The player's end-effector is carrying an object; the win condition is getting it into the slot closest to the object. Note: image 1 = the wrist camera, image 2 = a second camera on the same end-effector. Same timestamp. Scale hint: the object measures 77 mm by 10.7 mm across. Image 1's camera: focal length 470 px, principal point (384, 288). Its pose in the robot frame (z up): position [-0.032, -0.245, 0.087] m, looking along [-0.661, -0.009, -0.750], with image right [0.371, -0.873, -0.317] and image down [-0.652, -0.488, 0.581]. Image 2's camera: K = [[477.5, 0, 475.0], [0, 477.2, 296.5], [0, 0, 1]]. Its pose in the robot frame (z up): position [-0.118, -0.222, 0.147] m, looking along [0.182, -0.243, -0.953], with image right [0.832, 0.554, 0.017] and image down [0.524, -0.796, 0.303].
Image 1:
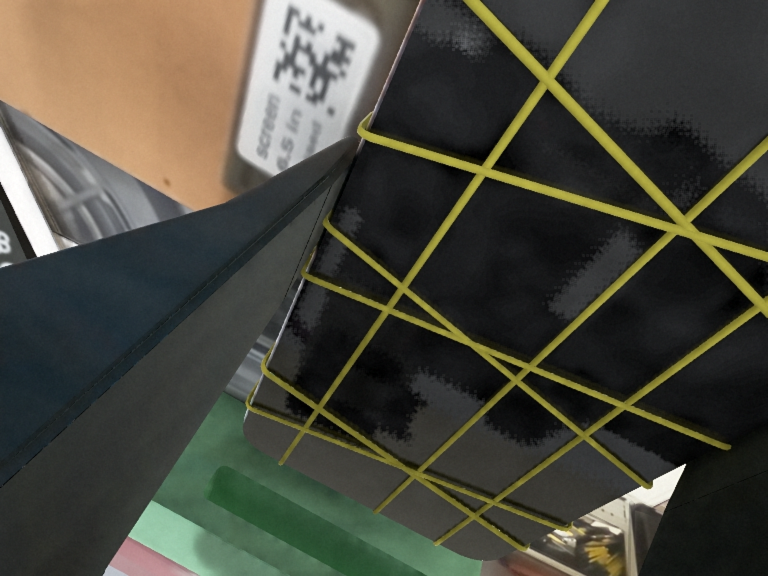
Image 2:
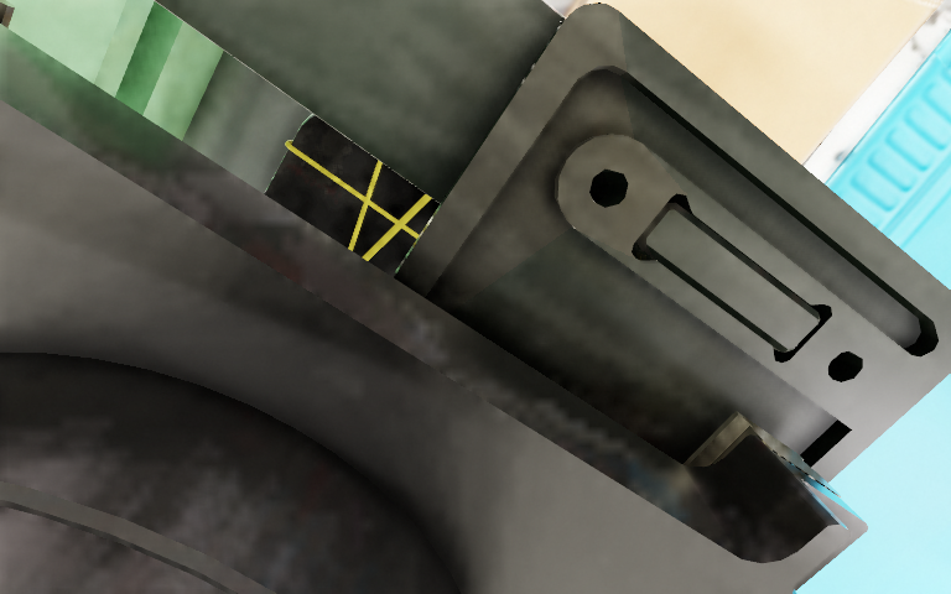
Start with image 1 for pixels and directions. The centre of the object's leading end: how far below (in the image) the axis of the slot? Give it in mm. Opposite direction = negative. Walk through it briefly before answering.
Leading end at (364, 492), slot at (320, 538)
Gap along the axis ≈ 32.2 mm
Pushed straight in, it lands at (329, 529)
Its miss has a component of 10.5 px up in the image
Scale that way ≈ 3.46 px/mm
Offset = 10.5 / 3.46 = 3.0 mm
Final answer: -3.0
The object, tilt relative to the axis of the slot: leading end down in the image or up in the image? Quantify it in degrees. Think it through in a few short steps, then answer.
Leading end at (364, 492)
50 mm back along its center line: (455, 399)
If it were straight, that would be at (450, 401)
The difference has a component of 2.8 px up in the image
At about 4.4 px/mm, that's 2.8 / 4.4 = 0.6 mm
Its rear end leans asin(0.6 / 50) = 1° that way, so its leading end points down in the image
Final answer: 1 degree down
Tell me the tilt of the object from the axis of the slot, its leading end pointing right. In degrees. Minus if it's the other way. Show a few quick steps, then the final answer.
Leading end at (364, 492)
50 mm back along its center line: (455, 399)
If it were straight, that would be at (450, 401)
The difference has a component of 5.4 px right
At about 4.53 px/mm, that's 5.4 / 4.53 = 1.2 mm
Its rear end leans asin(1.2 / 50) = 1° that way, so its leading end points left
Final answer: -1
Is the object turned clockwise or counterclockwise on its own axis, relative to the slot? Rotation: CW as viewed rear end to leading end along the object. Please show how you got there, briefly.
Across its leading end, its midline runs from (261, 438) to (464, 544)
Matched to the slot, that would run from (263, 435) to (464, 548)
So it's rolled about 2° counterclockwise
Final answer: Counterclockwise
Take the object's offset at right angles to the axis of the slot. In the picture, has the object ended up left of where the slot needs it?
No
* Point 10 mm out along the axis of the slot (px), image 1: (330, 528)
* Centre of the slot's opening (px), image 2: (113, 144)
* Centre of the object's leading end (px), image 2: (245, 222)
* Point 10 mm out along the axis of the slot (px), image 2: (154, 168)
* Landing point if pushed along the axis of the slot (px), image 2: (122, 149)
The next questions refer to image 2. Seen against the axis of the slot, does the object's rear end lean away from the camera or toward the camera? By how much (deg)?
1 degree away
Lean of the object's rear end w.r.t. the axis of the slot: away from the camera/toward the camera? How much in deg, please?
1 degree away
